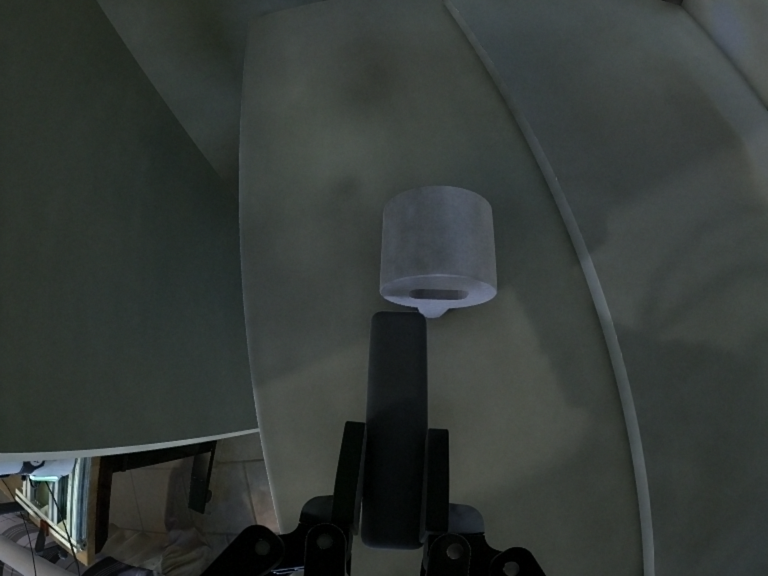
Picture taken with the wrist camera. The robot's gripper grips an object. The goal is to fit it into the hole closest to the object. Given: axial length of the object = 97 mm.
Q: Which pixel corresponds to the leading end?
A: x=398, y=314

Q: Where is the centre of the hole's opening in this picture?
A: x=438, y=294

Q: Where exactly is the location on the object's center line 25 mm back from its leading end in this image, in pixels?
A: x=397, y=369

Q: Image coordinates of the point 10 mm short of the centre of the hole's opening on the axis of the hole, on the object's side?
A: x=438, y=317

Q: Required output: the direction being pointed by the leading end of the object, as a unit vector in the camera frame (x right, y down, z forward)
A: [0.03, -0.87, 0.49]

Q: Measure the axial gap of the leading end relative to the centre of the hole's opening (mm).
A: 9.1

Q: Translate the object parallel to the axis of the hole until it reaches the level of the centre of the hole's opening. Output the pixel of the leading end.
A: x=399, y=293

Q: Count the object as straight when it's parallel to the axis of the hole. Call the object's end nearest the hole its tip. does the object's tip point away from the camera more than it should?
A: yes

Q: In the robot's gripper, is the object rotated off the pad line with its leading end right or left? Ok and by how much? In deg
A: 3 degrees left

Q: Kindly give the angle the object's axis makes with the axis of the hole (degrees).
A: 12
